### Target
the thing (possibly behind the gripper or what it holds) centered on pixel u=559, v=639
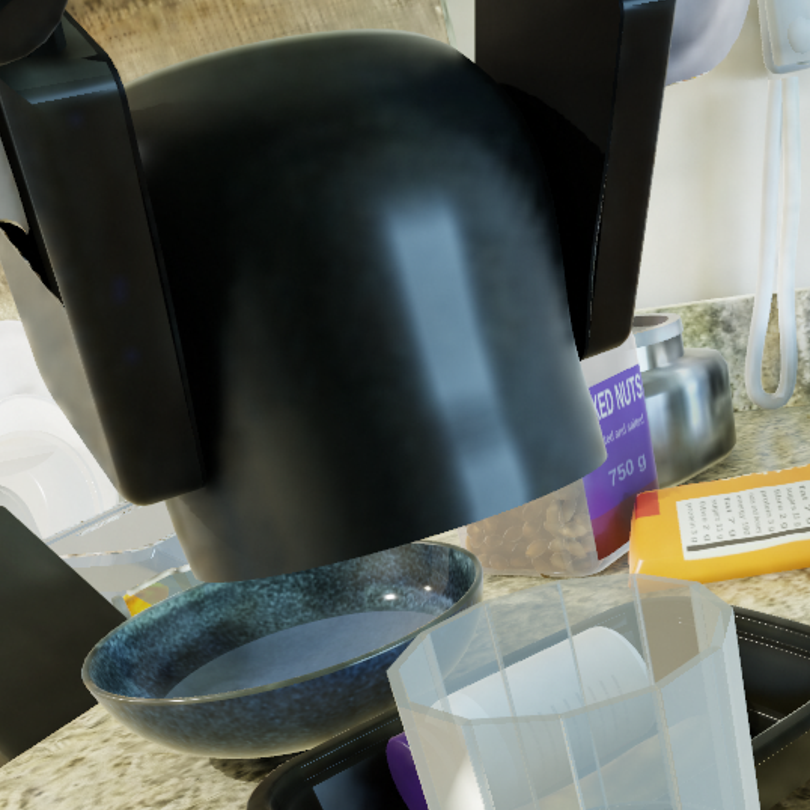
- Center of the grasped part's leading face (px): x=405, y=509
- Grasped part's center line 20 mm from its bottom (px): x=342, y=322
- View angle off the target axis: 68°
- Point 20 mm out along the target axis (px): x=522, y=470
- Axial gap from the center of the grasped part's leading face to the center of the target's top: 17 mm
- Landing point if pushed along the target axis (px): x=445, y=651
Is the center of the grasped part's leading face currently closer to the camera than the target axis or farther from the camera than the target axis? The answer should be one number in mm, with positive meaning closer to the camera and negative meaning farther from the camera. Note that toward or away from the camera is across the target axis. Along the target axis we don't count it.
-5
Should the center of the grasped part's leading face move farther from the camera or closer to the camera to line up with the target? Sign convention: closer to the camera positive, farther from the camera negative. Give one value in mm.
5
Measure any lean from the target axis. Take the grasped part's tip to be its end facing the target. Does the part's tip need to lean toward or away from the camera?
It needs to lean away from the camera.
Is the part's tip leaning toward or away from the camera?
It's leaning toward the camera.
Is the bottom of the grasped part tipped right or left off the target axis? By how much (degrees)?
4° right
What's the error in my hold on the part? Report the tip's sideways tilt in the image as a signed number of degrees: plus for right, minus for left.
4°
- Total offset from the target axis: 14 mm
